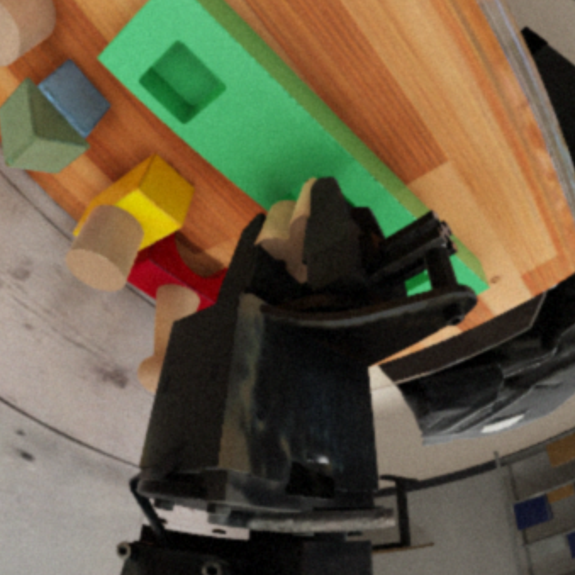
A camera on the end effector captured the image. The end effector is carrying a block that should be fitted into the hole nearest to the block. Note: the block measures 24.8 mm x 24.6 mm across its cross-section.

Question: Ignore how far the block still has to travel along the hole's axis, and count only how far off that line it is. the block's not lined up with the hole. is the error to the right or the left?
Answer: to the left
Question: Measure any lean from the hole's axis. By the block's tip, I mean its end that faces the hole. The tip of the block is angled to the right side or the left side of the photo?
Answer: It is angled to the right side.
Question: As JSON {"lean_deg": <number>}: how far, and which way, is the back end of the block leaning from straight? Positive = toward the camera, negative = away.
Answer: {"lean_deg": 10.0}
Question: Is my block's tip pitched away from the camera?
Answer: Yes.
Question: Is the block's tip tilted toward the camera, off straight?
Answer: No.
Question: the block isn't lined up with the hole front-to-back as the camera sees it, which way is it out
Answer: forward, toward the camera
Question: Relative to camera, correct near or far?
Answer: Far
